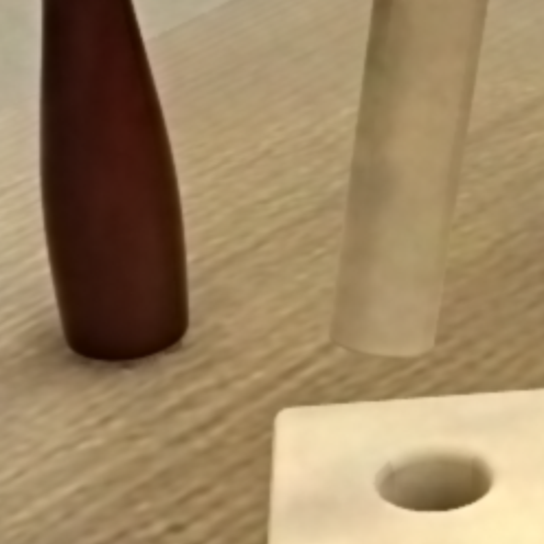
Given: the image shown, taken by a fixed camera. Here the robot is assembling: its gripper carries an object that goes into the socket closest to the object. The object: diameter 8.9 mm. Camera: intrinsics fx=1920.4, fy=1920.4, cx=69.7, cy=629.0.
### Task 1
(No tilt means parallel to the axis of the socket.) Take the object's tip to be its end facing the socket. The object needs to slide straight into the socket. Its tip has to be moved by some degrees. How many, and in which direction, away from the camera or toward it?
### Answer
10 degrees, away from the camera.
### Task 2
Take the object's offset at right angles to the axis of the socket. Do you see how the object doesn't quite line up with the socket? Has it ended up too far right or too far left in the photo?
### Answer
It's ended up too far left.
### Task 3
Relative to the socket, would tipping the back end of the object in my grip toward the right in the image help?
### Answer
No
